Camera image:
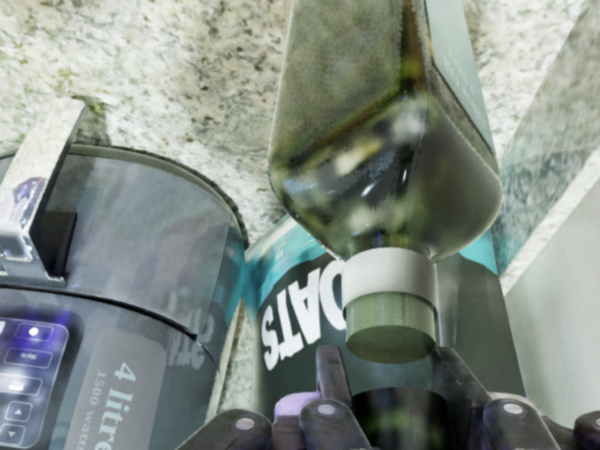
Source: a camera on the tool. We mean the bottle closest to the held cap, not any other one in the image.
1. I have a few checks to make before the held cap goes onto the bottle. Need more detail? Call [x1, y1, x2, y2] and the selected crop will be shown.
[250, 230, 470, 450]
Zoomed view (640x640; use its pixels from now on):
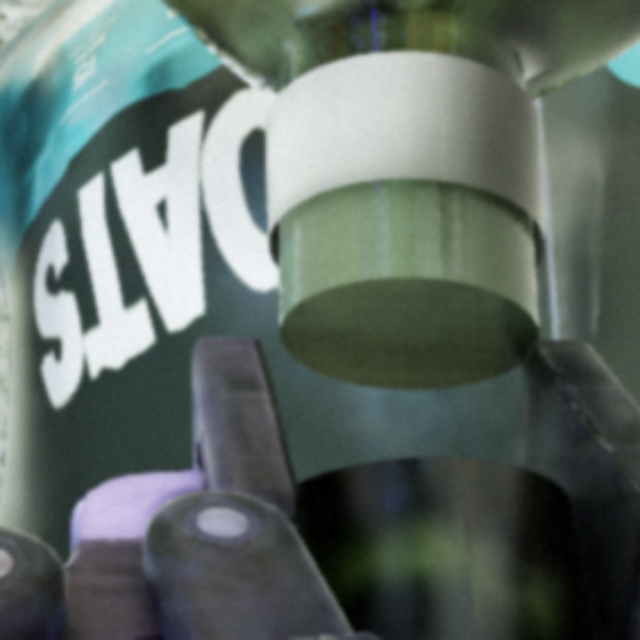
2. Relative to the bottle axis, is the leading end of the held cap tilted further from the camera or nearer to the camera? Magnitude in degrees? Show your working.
If it were straight, the held cap would be seen about 71° from end-on
It's seen about 69° from end-on
Its back end leans 71 - 69 = 2° nearer to the camera, so its leading end points further from the camera
Answer: 2 degrees further
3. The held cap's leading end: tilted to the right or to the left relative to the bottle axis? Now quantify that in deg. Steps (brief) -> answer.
Leading end at [413, 520]
10 mm back along its center line: [425, 626]
If it were straight, that would be at [416, 627]
The difference has a component of 9.1 px to the right
At about 10.8 px/mm, that's 9.1 / 10.8 = 0.8 mm
Its back end leans asin(0.8 / 10) = 5° that way, so its leading end points to the left
Answer: 5 degrees left
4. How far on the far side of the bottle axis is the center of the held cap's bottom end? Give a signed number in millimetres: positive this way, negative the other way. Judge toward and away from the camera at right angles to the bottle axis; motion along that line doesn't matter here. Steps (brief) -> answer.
Leading end at [413, 520], bottle at [407, 337]
Gap along the axis ≈ 19.6 mm
Pushed straight on, it lands at [407, 336]
Its miss has a component of 1.3 px nearer to the camera
Scale that way ≈ 4.15 px/mm
Offset = 1.3 / 4.15 = 0.3 mm
Answer: -0.3
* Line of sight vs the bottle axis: 65 degrees
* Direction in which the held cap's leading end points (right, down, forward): [0.00, -0.76, 0.65]
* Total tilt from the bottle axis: 5 degrees
